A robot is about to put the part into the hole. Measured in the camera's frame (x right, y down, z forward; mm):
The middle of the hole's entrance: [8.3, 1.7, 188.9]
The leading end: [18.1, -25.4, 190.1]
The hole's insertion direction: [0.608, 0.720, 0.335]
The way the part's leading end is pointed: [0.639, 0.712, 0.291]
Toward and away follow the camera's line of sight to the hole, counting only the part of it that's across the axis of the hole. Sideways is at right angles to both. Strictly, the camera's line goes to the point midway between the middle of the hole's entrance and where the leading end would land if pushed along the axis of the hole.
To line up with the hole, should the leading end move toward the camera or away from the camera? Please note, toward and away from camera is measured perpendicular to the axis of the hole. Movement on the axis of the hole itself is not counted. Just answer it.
Toward
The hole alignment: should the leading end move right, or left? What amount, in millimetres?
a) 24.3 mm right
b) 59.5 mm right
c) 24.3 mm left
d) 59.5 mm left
c
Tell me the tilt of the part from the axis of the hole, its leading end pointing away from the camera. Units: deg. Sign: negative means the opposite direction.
-2.4
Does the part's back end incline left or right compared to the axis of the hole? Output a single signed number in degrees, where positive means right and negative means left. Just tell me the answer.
-1.9
